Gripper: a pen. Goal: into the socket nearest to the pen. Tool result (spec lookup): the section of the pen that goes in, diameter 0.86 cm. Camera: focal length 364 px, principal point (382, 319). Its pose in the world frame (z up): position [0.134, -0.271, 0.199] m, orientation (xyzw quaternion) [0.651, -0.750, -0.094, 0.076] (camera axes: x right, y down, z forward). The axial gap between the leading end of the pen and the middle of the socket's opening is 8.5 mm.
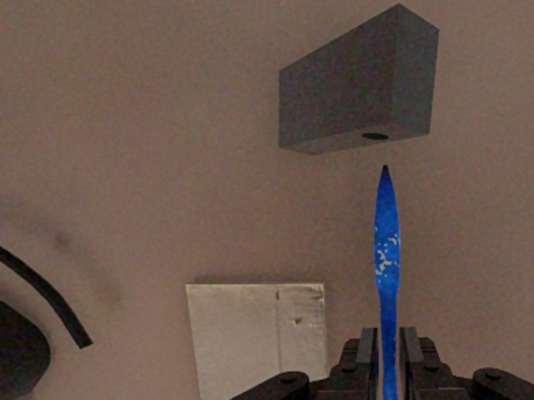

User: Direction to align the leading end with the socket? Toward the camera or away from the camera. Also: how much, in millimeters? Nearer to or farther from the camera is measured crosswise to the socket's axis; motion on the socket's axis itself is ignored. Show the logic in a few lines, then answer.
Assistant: Leading end at (385, 164), socket at (375, 136)
Gap along the axis ≈ 8.5 mm
Pushed straight in, it lands at (386, 141)
Its miss has a component of 3.6 px away from the camera
Scale that way ≈ 0.64 px/mm
Offset = 3.6 / 0.64 = 5.6 mm
So: 5.6 mm toward
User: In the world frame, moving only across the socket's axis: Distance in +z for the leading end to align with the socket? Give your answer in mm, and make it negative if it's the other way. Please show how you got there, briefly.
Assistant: Move right ≈ -4.5 mm, along [-0.21, -0.98, -0.03]
Move away from the camera ≈ -5.6 mm, along [0.01, 0.03, -1.00]
z: -4.5 × -0.03 + -5.6 × -1.0 = 5.7 mm
So: 5.7
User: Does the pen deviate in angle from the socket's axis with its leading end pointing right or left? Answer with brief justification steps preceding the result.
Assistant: Leading end at (385, 164)
50 mm back along its center line: (387, 291)
If it were straight, that would be at (376, 291)
The difference has a component of 11.3 px right
At about 2.36 px/mm, that's 11.3 / 2.36 = 4.8 mm
Its back end leans asin(4.8 / 50) = 6° that way, so its leading end points left
So: Left
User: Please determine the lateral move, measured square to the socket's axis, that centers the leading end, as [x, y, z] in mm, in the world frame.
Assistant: [0.9, 4.3, 5.7]
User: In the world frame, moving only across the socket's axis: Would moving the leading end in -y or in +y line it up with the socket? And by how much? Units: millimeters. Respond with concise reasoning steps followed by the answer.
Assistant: Move right ≈ -4.5 mm, along [-0.21, -0.98, -0.03]
Move away from the camera ≈ -5.6 mm, along [0.01, 0.03, -1.00]
y: -4.5 × -0.98 + -5.6 × 0.03 = 4.2 mm
So: 4.2 mm +y
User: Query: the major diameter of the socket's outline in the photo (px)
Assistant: 27
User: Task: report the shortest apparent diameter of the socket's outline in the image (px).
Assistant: 7
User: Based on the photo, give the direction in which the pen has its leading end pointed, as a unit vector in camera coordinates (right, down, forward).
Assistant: [-0.02, -0.97, -0.25]
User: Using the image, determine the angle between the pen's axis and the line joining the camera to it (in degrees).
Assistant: 81
